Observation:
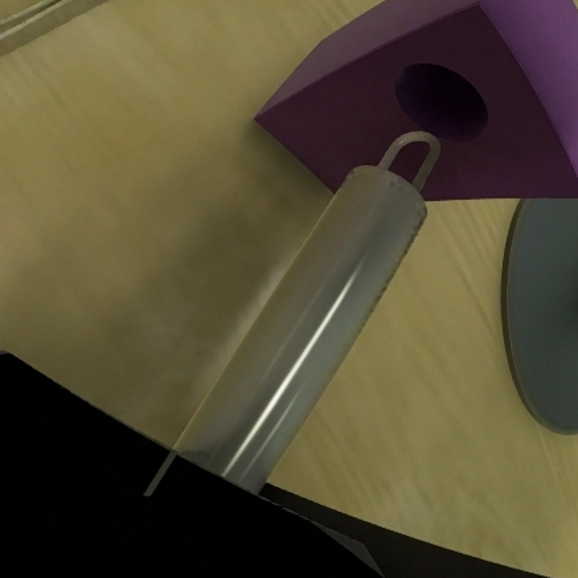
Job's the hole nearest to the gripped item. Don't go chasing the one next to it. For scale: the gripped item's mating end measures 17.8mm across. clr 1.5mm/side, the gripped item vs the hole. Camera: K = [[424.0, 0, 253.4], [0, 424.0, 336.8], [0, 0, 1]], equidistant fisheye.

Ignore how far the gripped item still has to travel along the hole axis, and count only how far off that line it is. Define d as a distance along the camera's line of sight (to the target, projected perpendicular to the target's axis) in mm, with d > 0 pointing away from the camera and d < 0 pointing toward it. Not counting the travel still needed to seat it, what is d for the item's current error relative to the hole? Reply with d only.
8.2
